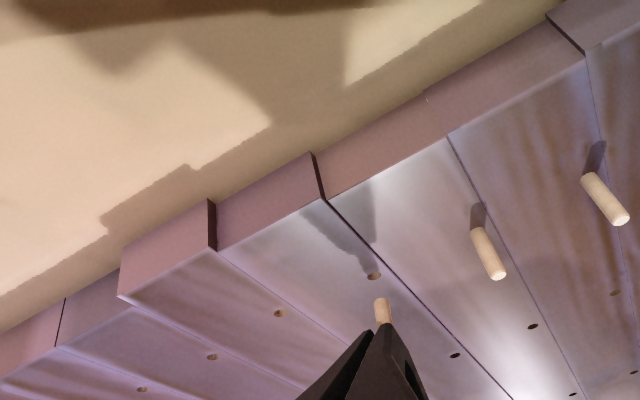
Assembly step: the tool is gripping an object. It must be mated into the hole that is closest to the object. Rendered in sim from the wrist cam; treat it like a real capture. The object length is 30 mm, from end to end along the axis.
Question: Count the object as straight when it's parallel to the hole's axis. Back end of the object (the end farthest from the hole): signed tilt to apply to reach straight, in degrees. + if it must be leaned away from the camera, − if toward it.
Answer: 10°
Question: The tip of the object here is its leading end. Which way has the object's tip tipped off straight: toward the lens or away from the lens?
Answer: Away from the lens, by 10°.
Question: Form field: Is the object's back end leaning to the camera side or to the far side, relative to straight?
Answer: The back end leans 10° to the camera side.
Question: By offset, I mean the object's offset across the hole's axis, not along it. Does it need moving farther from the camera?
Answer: No.
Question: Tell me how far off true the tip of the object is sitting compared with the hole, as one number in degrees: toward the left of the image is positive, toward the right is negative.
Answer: -6°
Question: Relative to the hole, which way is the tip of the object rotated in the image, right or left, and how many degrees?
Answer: Right, 6 degrees
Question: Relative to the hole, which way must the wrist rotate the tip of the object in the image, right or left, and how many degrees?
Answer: Left, 6 degrees
